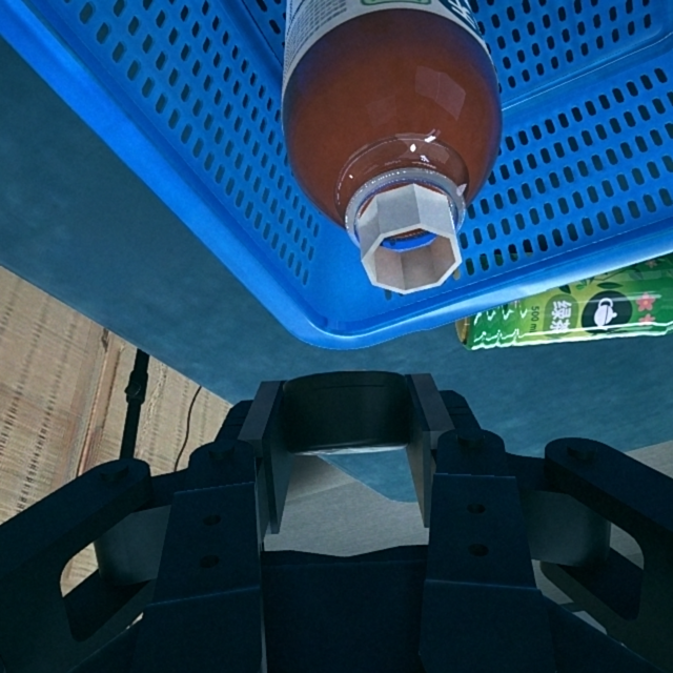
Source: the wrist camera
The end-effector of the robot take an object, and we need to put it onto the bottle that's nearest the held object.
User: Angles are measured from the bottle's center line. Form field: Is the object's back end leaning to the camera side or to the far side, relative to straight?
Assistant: The back end leans 22° to the far side.
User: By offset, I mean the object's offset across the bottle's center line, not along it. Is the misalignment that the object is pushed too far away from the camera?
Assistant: Yes
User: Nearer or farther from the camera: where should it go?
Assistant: nearer
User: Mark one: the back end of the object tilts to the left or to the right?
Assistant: left
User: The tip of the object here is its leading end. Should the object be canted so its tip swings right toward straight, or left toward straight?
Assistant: Left
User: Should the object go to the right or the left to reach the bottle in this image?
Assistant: The right
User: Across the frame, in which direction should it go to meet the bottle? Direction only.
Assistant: right
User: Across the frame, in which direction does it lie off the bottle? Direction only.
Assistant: left
